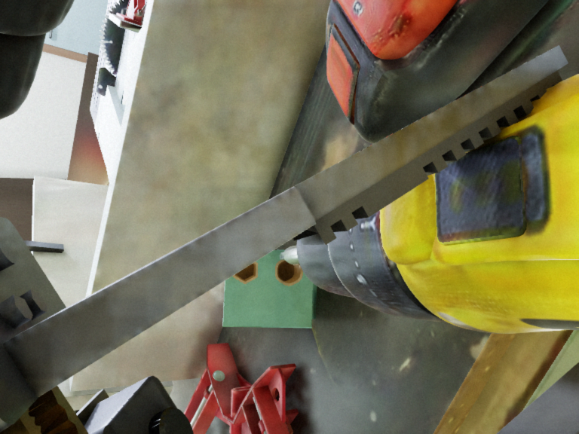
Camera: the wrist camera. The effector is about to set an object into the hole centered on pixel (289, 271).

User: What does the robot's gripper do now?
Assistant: Tilt the object's rear end 13° left and 2° toward the bottom of the picture, pivoting on its leading end. Move the object 5.3 mm right and 8.4 mm toward the bottom of the picture. Then slide it straight in.
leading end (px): (280, 256)
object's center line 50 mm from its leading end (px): (314, 251)
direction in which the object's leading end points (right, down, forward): [-0.35, 0.14, 0.93]
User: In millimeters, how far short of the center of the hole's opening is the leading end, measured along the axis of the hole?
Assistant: Unclear when looking along the axis: probably 0 to 10 mm. A side view would settle it.
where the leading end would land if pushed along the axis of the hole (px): (280, 256)
